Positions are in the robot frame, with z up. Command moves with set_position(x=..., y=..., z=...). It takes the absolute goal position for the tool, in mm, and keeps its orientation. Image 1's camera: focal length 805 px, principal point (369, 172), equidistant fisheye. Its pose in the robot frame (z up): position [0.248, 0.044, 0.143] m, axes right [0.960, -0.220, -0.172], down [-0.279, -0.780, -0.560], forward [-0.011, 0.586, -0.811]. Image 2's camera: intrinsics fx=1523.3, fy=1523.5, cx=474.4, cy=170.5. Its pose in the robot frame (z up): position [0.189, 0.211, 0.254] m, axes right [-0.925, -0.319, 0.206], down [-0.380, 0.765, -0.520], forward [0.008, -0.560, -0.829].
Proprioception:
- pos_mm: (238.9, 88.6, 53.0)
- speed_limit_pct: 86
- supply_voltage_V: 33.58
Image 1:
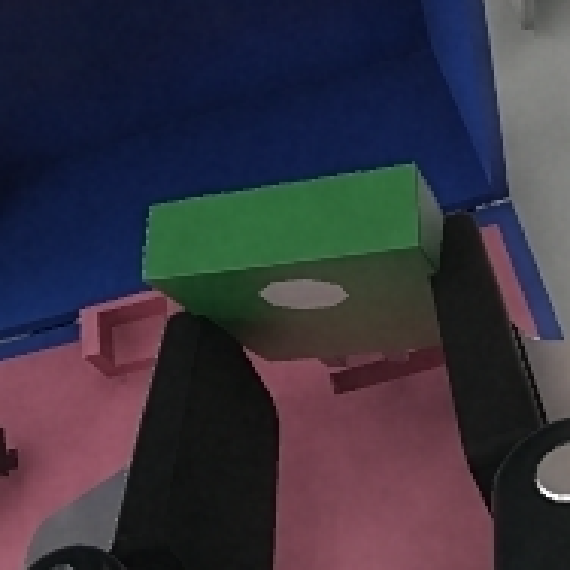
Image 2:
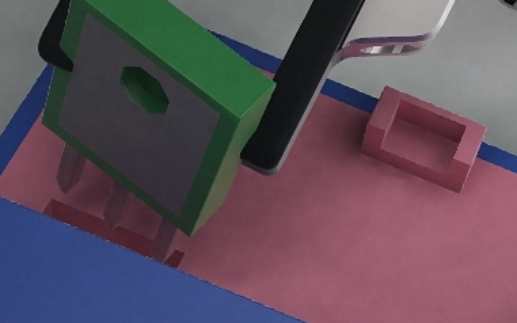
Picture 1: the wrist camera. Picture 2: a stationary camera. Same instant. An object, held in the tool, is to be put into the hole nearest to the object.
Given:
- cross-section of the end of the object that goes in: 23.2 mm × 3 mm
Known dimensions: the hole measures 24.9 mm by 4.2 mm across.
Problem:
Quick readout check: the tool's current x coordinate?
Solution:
238.9 mm
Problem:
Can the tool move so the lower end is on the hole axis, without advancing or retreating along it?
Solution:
set_position(x=238.6, y=88.6, z=53.0)
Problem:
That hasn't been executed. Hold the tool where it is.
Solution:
set_position(x=238.9, y=88.6, z=53.0)
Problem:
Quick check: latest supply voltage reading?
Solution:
33.58 V
